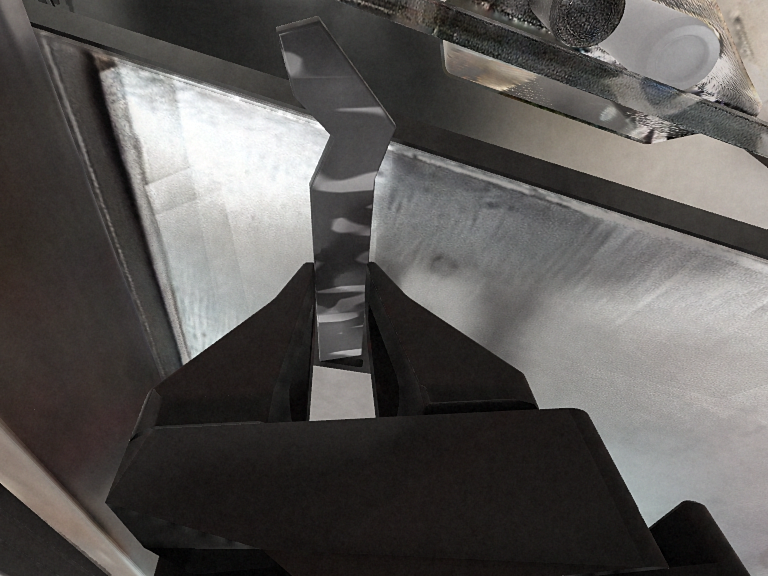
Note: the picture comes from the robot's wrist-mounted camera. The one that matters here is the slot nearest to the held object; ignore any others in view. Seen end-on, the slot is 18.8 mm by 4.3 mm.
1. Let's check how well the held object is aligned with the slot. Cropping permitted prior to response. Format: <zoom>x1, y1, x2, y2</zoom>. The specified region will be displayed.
<zoom>230, 220, 440, 430</zoom>
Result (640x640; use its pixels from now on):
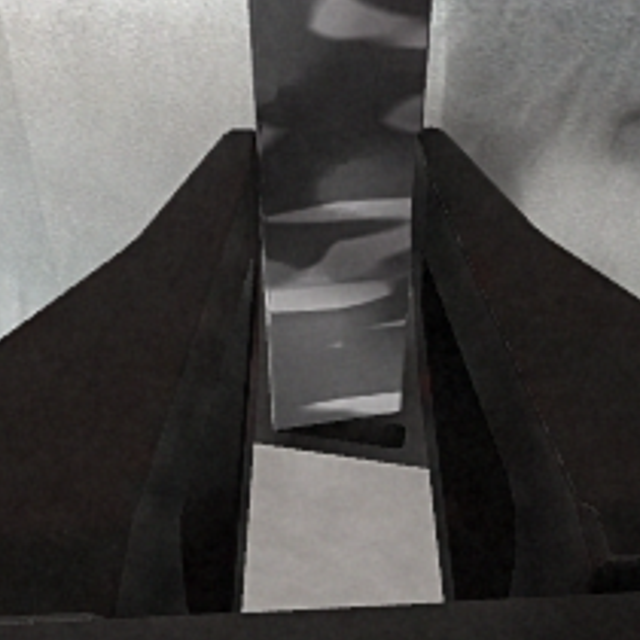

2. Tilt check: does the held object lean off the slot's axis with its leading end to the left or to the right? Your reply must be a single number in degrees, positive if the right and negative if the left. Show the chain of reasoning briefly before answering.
Leading end at (336, 411)
50 mm back along its center line: (339, 186)
If it were straight, that would be at (342, 137)
The difference has a component of 2.5 px to the left
At about 8.95 px/mm, that's 2.5 / 8.95 = 0.3 mm
Its rear end leans asin(0.3 / 50) = 0° that way
Answer: 0

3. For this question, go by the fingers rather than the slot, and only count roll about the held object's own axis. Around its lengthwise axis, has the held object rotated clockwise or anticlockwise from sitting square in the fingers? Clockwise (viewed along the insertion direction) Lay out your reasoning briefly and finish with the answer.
Across its leading end, its midline runs from (272, 420) to (399, 402)
Square in the fingers, that would run from (272, 413) to (400, 409)
So it's rolled about 7° anticlockwise
Answer: anticlockwise

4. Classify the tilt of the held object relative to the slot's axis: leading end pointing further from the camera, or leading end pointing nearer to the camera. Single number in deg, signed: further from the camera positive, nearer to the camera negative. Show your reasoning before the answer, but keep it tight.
Leading end at (336, 411)
50 mm back along its center line: (339, 186)
If it were straight, that would be at (342, 137)
The difference has a component of 45.4 px nearer to the camera
At about 5.77 px/mm, that's 45.4 / 5.77 = 7.9 mm
Its rear end leans asin(7.9 / 50) = 9° that way, so its leading end points further from the camera
Answer: 9

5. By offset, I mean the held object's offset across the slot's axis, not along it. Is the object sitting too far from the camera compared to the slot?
Yes

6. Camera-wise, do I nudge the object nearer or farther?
nearer

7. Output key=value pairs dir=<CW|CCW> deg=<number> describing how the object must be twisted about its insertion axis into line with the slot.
dir=CW deg=20

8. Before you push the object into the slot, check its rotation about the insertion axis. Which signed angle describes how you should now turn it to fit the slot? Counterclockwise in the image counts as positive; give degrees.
-20°

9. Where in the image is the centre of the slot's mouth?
(339, 427)

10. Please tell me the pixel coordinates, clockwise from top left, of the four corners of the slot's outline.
(277, 406), (407, 425), (402, 449), (270, 430)

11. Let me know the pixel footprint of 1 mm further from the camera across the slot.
5.7

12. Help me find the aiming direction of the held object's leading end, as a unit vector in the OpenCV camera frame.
[-0.09, 0.62, 0.78]

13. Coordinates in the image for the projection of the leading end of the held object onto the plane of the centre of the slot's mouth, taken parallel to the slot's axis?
(336, 418)
